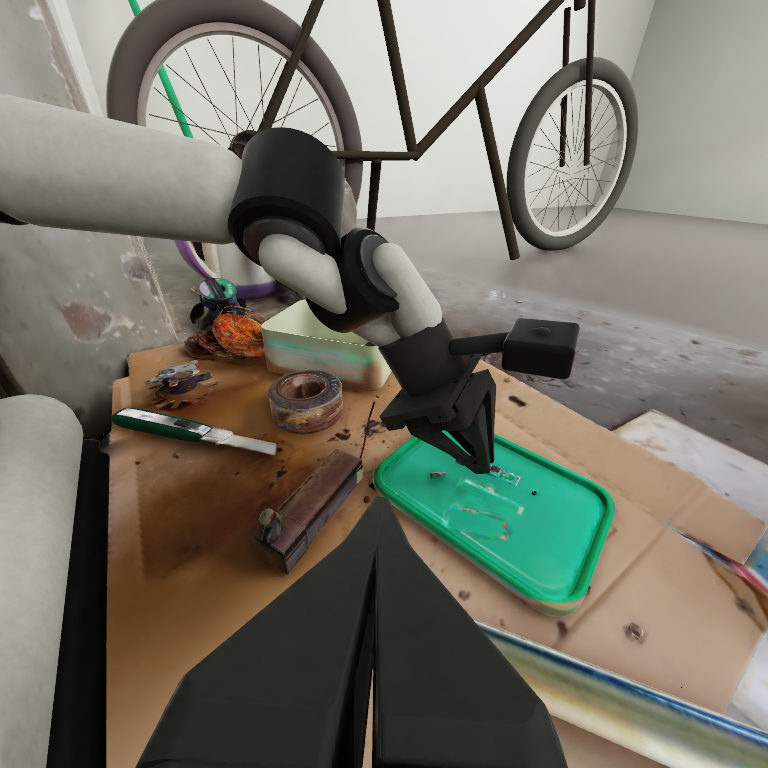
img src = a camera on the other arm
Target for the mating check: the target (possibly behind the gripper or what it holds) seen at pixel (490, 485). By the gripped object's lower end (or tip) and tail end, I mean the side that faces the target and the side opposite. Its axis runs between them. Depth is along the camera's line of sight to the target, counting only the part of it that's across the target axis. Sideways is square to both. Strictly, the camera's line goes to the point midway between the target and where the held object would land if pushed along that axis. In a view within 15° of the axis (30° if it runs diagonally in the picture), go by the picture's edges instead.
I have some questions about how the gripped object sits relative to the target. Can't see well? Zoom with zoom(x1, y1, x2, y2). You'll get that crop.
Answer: zoom(260, 240, 660, 640)
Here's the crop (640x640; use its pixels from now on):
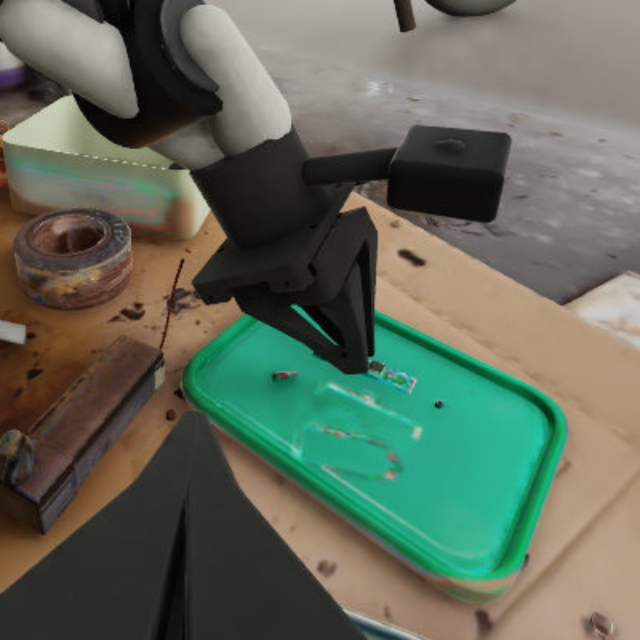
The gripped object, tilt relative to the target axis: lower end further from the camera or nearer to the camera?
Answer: Further
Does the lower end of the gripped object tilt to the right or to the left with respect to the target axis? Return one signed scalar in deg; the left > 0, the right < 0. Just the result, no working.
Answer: -5.3
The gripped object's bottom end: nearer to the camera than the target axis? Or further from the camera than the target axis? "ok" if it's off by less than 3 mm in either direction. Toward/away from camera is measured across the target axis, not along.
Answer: ok
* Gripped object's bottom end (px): (362, 368)
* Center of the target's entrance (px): (368, 392)
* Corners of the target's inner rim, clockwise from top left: (179, 377), (298, 278), (563, 407), (490, 594)
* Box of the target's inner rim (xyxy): [179, 278, 563, 594]
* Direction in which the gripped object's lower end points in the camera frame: [0.09, 0.82, 0.56]
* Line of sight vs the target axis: 44.2 degrees
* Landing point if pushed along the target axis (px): (357, 388)
